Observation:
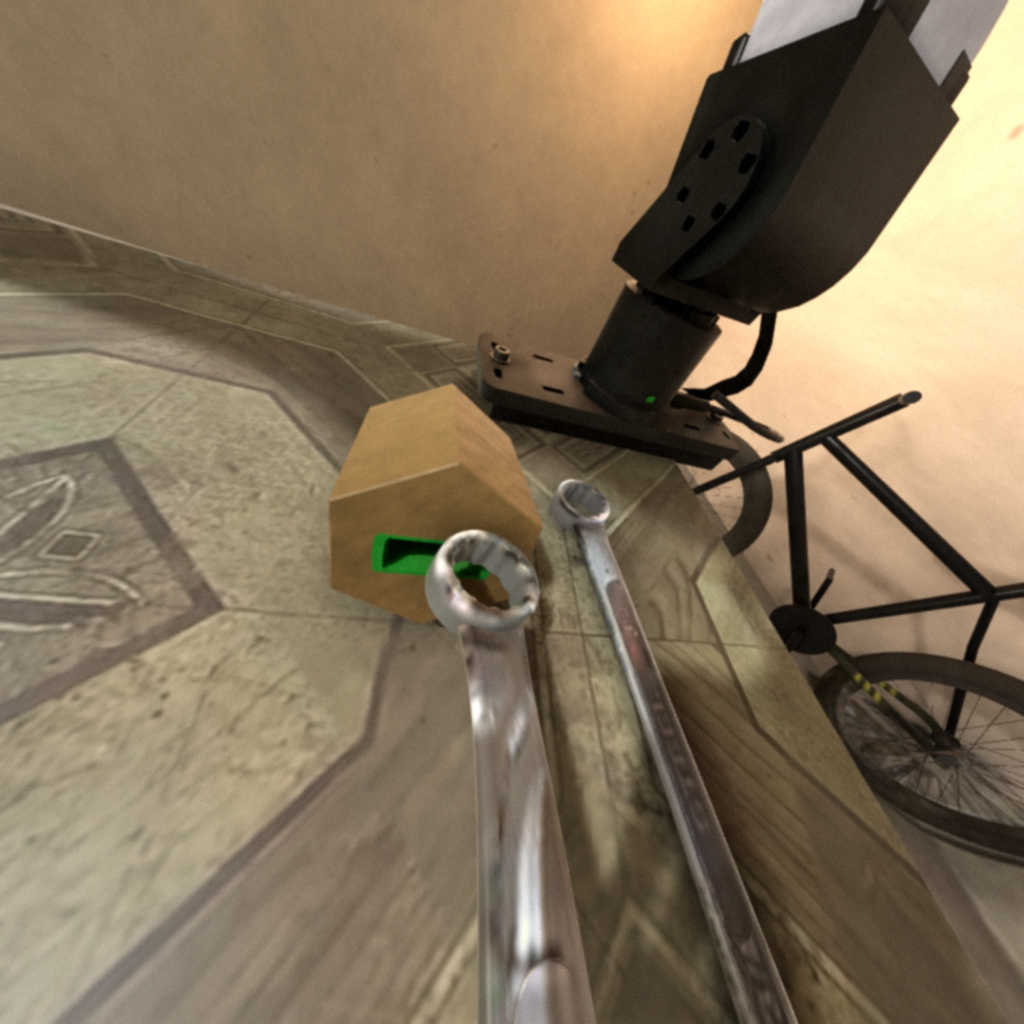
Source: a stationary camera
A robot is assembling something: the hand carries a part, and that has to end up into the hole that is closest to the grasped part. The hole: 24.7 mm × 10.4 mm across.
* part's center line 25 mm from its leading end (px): (489, 642)
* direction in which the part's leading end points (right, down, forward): [-0.14, -0.66, 0.74]
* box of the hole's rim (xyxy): [381, 537, 489, 577]
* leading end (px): (480, 542)
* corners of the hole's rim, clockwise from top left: (384, 537), (489, 548), (479, 577), (381, 569)

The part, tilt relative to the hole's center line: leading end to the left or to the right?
right

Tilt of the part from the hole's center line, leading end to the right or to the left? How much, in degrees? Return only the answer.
2° right

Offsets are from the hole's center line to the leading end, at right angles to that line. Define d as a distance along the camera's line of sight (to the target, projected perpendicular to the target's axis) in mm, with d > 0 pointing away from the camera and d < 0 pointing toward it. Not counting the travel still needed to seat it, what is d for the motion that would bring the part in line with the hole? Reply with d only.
5.2

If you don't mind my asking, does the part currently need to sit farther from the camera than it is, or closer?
farther

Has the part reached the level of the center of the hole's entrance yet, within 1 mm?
yes

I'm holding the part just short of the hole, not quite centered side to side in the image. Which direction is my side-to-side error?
Rightward.

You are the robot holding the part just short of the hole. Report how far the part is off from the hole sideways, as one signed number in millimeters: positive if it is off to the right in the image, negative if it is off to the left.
+10.8 mm
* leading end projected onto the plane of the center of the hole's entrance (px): (480, 540)

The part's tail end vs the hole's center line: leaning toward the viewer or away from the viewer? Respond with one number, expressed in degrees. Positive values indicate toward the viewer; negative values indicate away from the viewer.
-4

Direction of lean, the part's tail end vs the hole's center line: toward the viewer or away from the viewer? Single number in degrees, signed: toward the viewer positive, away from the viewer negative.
-4

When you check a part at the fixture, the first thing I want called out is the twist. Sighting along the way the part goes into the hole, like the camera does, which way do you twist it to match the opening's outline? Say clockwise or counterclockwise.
counterclockwise
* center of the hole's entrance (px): (436, 558)
